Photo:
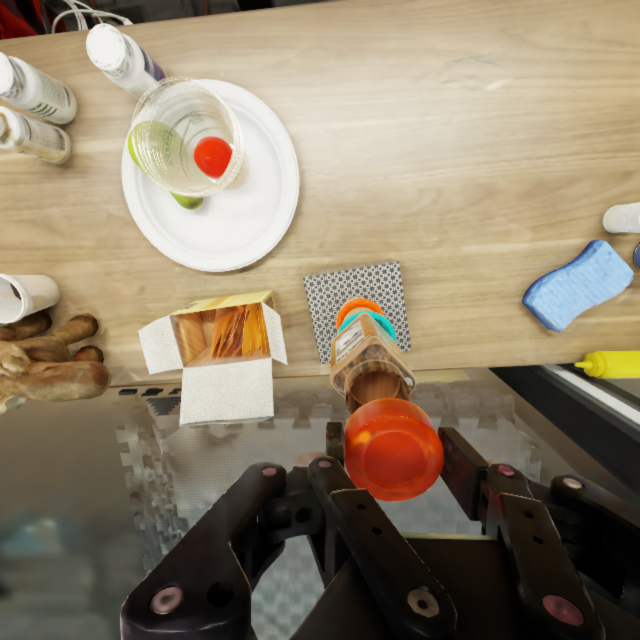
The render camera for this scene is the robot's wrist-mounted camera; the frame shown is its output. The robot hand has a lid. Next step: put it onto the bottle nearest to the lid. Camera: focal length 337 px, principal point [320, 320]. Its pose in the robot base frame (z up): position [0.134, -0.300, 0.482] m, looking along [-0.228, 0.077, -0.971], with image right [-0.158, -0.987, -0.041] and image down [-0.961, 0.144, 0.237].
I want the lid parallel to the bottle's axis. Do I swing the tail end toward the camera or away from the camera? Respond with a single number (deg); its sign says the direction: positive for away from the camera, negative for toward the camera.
0
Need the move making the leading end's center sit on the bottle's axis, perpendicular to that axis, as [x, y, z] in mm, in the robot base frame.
[4.6, 0.3, 0.0]
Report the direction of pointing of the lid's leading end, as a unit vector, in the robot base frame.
[0.00, 0.02, -1.00]
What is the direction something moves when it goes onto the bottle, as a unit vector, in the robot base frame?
[0.00, 0.00, -1.00]
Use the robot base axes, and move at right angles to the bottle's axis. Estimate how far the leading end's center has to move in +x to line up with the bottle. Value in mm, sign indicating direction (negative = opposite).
4.6
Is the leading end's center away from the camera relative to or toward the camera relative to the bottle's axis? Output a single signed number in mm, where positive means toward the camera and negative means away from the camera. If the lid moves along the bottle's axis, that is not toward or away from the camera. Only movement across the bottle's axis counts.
-4.6
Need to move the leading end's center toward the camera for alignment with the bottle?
yes
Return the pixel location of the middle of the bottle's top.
[377, 398]
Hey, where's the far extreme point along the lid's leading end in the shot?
[398, 478]
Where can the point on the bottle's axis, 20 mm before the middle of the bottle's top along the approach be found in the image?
[382, 416]
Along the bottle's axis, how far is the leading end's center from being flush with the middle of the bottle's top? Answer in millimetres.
34.1 mm
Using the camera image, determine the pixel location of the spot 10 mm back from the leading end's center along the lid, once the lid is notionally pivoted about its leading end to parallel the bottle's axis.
[391, 453]
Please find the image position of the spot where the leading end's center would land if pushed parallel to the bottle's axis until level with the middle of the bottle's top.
[379, 405]
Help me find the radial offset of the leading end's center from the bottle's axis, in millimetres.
4.6
